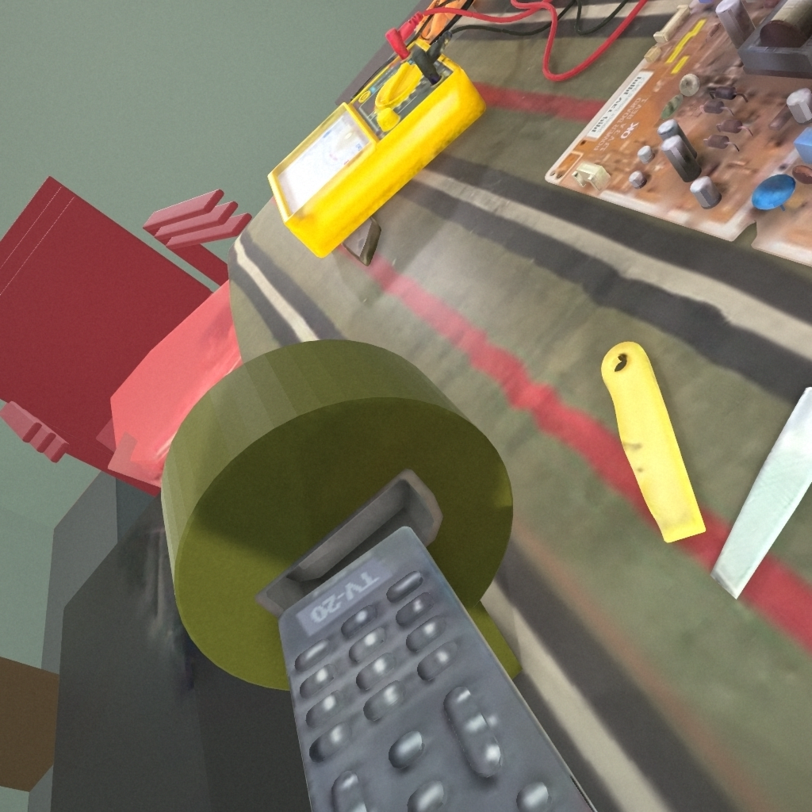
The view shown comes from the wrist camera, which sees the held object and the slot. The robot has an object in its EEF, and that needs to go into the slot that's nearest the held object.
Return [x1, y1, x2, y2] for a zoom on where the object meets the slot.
[140, 332, 620, 812]
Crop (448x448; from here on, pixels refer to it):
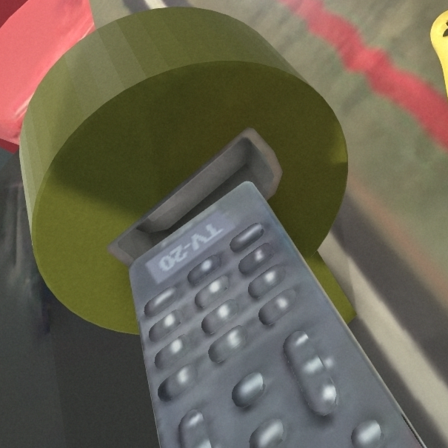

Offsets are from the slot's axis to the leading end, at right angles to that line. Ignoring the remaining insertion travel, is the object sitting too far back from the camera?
Yes.

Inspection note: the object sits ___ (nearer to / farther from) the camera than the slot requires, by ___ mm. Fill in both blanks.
Farther from, 7.4 mm

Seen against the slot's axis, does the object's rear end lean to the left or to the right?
left

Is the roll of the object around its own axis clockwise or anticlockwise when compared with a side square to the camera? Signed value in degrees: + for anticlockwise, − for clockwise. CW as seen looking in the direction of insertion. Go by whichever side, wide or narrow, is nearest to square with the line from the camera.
14.6

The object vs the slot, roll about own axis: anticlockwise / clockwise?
clockwise

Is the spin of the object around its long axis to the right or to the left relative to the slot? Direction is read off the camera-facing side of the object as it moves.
right

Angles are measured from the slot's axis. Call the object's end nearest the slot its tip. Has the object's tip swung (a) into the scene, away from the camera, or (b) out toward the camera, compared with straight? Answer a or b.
a

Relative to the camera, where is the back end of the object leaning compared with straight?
Toward the camera
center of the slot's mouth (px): [203, 210]
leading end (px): [205, 243]
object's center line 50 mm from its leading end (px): [253, 363]
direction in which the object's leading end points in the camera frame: [-0.27, -0.30, 0.91]
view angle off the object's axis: 34.5 deg
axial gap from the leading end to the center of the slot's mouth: 4.4 mm
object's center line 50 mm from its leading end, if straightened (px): [273, 383]
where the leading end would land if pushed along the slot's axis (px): [200, 233]
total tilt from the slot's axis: 10.2 deg
